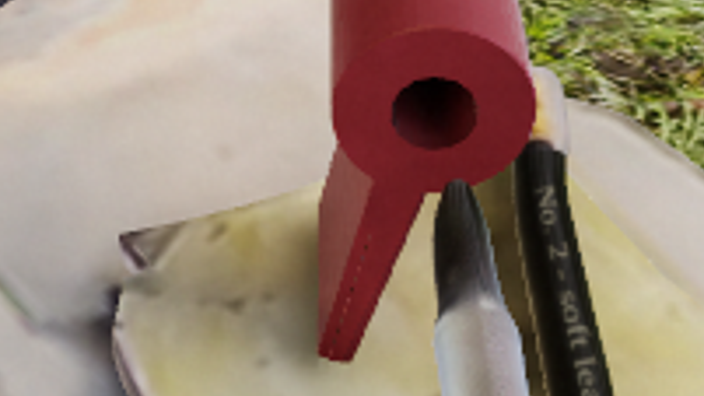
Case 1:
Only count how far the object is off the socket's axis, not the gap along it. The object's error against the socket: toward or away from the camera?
Toward
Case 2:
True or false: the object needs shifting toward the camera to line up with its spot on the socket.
False
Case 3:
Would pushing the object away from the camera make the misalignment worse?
No
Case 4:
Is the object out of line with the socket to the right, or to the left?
right
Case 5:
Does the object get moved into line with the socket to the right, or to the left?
left
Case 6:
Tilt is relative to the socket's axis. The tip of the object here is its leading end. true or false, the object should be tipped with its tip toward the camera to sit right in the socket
false
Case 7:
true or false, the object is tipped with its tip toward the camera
true
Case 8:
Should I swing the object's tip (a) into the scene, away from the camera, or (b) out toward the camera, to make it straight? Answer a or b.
a
